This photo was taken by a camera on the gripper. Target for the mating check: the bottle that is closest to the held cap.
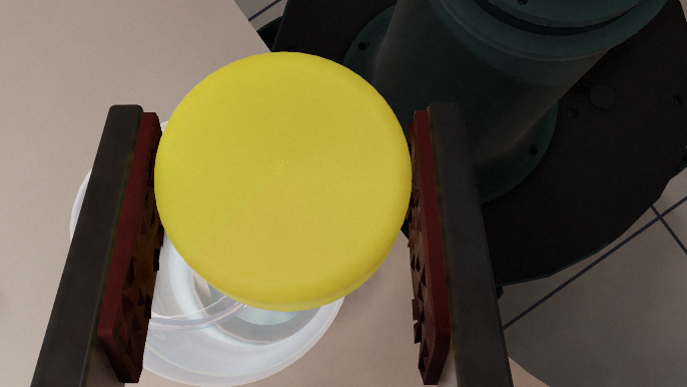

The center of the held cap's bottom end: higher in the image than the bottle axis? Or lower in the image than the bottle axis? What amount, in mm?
5.1 mm higher
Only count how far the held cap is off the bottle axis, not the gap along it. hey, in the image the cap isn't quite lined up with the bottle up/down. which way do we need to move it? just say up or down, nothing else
down
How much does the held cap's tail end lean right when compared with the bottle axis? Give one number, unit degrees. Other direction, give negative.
0
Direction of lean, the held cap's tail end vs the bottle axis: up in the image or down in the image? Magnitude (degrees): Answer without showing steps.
5 deg up
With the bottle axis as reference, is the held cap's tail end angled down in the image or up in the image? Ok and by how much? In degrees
5 deg up
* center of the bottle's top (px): x=170, y=227
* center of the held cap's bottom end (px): x=287, y=193
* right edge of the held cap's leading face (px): x=404, y=193
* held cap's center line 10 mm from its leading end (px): x=284, y=180
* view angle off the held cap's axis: 12 deg
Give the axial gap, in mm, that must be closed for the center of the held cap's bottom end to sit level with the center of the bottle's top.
Can't tell exactly from nearly end-on: probably 5 to 20 mm. A look from the side would help.
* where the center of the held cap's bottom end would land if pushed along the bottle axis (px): x=289, y=199
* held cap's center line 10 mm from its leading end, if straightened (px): x=284, y=185
